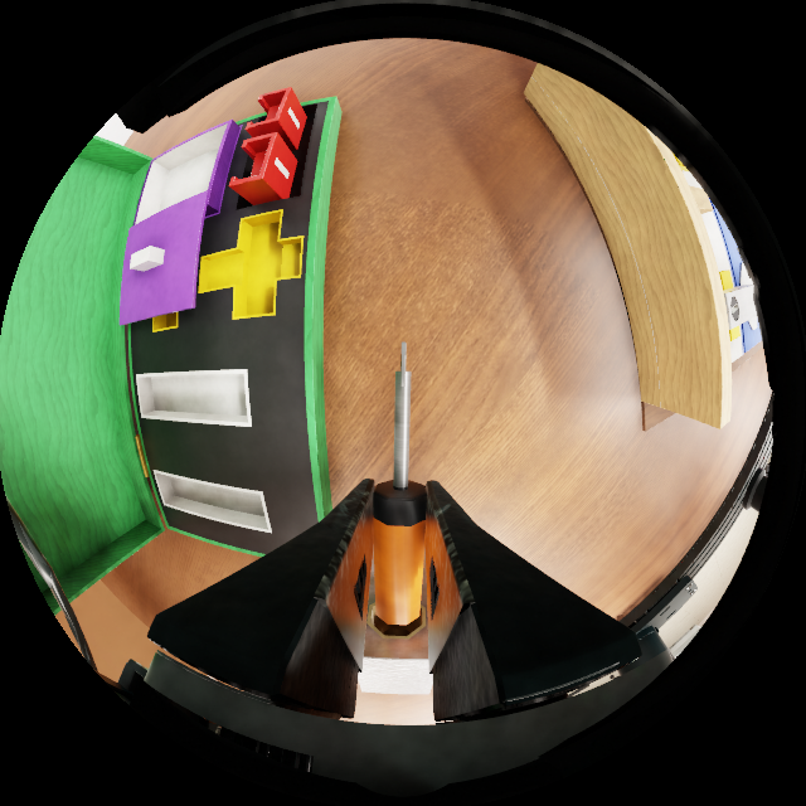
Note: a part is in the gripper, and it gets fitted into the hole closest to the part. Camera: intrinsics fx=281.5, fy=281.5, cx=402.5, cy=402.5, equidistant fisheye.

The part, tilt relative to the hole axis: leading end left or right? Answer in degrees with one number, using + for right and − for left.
-1

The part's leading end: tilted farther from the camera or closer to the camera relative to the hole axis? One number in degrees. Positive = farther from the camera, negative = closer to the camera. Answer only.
-8

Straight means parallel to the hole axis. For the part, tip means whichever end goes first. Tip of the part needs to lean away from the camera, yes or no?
Yes
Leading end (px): (397,611)
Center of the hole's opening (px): (396,615)
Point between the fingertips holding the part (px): (400,492)
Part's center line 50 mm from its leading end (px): (400,513)
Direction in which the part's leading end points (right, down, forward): [-0.02, 1.00, 0.07]
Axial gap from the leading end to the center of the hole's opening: 2.4 mm
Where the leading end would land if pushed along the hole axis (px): (397,614)
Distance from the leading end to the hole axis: 1.0 mm
